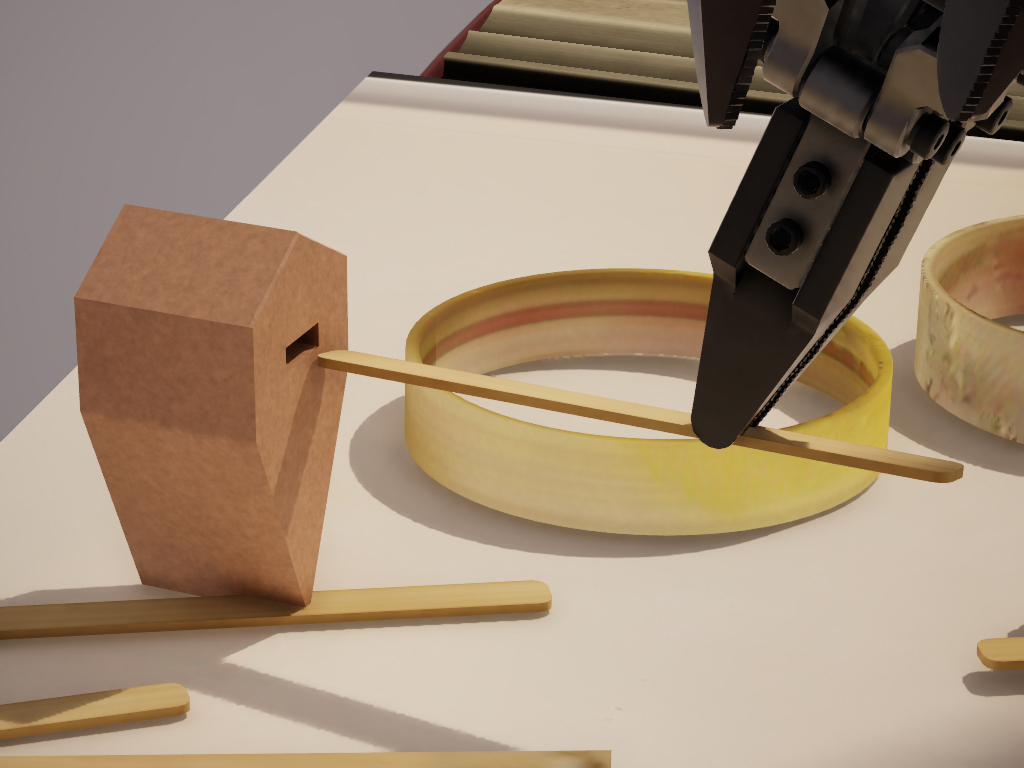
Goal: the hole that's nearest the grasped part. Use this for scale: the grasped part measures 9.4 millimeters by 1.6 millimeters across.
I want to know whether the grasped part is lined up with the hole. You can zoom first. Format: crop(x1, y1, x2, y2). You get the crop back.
crop(240, 240, 540, 540)
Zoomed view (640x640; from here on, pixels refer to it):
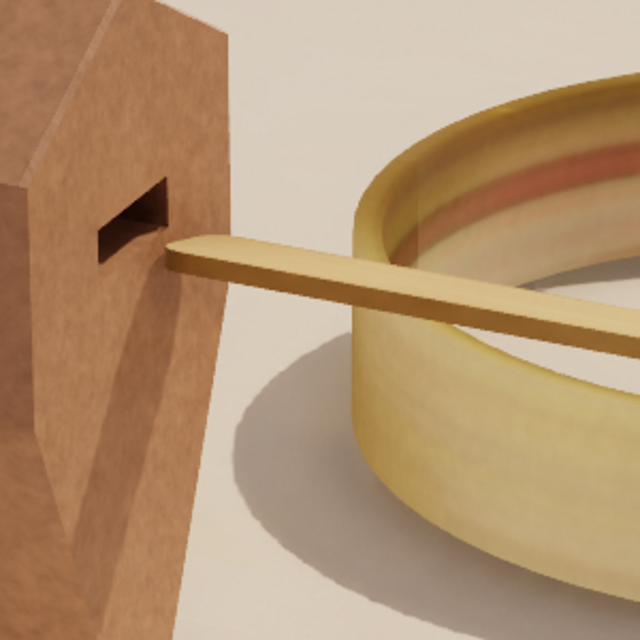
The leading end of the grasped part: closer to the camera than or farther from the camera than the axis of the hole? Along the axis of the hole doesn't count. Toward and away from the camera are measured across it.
farther
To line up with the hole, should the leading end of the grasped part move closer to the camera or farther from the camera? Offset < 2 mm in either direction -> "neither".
closer
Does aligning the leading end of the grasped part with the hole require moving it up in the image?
yes
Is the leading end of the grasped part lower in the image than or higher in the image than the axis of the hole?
lower
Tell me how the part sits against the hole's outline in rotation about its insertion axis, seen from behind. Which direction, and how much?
Clockwise, 13.0 degrees
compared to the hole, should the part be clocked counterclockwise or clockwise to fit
counterclockwise
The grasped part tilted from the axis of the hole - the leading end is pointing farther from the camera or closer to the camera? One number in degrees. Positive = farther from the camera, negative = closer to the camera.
6.4
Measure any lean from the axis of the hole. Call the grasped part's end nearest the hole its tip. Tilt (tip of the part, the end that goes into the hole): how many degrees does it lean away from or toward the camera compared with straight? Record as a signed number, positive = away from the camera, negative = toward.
6.4°
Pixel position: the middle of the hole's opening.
(133, 228)
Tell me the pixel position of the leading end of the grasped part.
(183, 249)
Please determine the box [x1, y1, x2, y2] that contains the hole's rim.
[97, 175, 168, 283]
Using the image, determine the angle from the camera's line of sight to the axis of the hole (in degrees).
65.4
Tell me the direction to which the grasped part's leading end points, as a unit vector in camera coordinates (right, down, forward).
[-0.88, -0.16, 0.46]
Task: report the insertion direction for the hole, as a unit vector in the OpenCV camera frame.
[-0.92, -0.16, 0.35]
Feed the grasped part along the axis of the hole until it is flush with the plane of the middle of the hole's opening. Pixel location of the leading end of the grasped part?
(174, 248)
